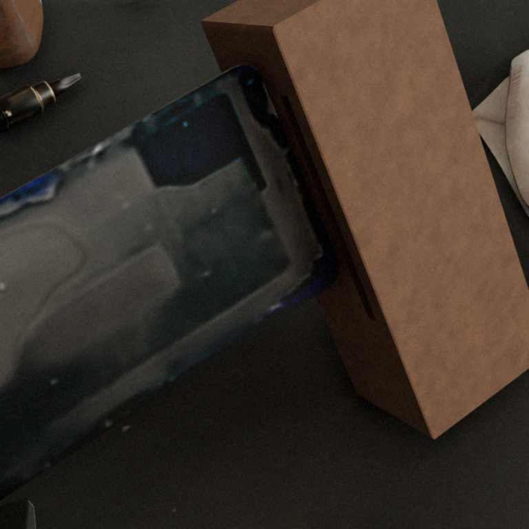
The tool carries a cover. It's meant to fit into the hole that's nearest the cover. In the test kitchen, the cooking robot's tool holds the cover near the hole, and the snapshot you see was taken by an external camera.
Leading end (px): [300, 169]
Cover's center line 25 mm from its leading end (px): [229, 214]
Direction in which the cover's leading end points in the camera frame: [0.80, -0.52, 0.31]
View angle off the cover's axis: 68°
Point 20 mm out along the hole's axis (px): [273, 248]
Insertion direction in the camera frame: [0.80, -0.51, 0.32]
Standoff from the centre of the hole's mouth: 1 mm
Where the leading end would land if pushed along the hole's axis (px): [303, 167]
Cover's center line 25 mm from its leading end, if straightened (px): [229, 213]
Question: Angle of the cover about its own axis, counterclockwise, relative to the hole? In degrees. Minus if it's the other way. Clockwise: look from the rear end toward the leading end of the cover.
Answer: +1
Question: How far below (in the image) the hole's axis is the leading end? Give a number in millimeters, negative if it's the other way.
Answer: -15
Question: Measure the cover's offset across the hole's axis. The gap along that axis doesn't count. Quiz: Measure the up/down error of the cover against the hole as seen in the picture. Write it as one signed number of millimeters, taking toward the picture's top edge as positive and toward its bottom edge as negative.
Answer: +15 mm
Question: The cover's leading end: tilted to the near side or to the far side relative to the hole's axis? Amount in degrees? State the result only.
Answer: 1° to the near side
